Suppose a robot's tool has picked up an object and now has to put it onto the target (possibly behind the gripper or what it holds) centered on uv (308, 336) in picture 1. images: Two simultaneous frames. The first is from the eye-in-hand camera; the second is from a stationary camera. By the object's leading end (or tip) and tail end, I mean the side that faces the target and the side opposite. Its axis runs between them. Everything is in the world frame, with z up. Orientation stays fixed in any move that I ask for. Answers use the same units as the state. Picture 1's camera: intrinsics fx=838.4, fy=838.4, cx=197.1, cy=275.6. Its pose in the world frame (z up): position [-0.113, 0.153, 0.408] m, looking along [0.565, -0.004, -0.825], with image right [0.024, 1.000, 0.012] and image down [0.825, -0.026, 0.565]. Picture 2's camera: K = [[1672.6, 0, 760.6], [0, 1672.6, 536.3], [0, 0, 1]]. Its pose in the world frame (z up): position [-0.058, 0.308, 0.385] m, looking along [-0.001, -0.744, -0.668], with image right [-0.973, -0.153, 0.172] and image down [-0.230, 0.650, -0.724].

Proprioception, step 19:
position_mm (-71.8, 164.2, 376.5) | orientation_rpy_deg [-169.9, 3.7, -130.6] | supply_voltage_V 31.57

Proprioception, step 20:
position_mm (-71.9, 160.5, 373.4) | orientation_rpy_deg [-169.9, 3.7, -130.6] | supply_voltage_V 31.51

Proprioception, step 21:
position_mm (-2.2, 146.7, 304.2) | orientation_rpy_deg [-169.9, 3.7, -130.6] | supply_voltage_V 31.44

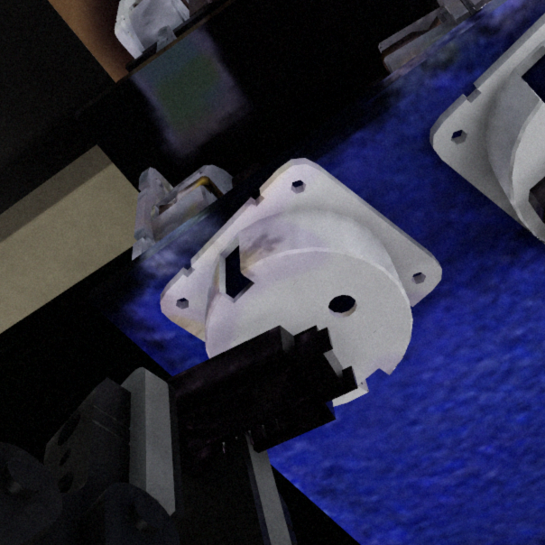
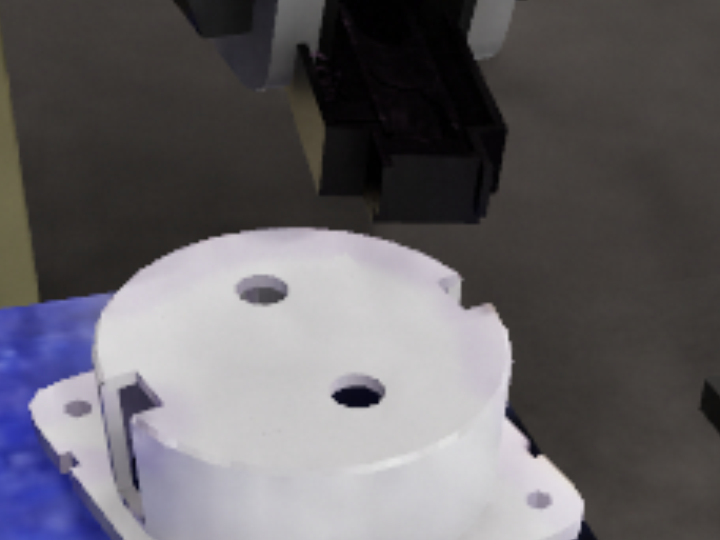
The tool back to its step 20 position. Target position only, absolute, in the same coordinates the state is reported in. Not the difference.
(-71.9, 160.5, 373.4)
